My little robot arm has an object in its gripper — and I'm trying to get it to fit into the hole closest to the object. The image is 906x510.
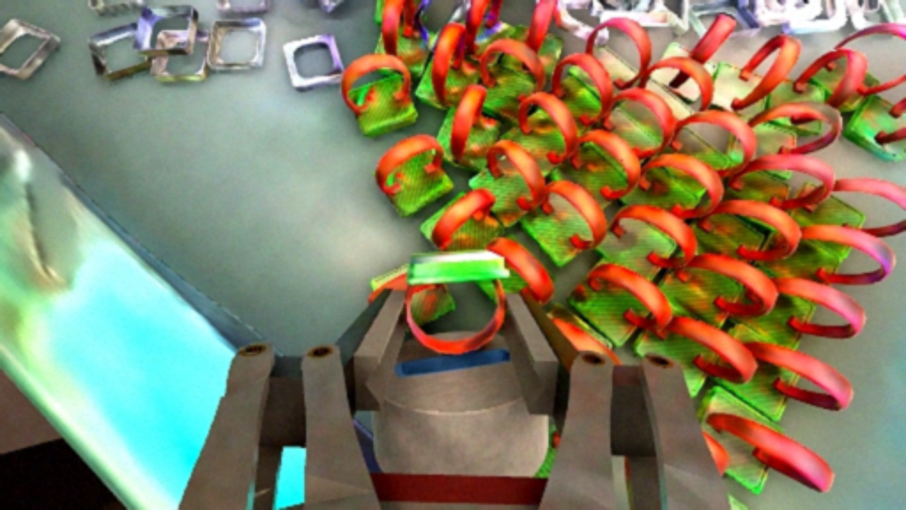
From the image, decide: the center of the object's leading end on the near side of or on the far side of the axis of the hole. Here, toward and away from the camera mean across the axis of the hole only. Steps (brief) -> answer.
Leading end at (457, 351), hole at (457, 361)
Gap along the axis ≈ 2.3 mm
Pushed straight in, it lands at (457, 355)
Its miss has a component of 5.6 px to the far side
Scale that way ≈ 0.89 px/mm
Offset = 5.6 / 0.89 = 6.3 mm
So: Far side

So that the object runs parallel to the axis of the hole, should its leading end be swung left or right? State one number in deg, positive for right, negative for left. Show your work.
Leading end at (457, 351)
30 mm back along its center line: (454, 292)
If it were straight, that would be at (454, 291)
The difference has a component of 0.2 px left
At about 2.06 px/mm, that's 0.2 / 2.06 = 0.1 mm
Its back end leans asin(0.1 / 30) = 0° that way
So: 0

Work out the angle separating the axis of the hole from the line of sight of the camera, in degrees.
65

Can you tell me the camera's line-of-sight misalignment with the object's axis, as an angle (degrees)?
66

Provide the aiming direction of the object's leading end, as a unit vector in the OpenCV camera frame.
[0.05, 0.99, 0.12]

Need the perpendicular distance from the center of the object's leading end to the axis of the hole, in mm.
6.3
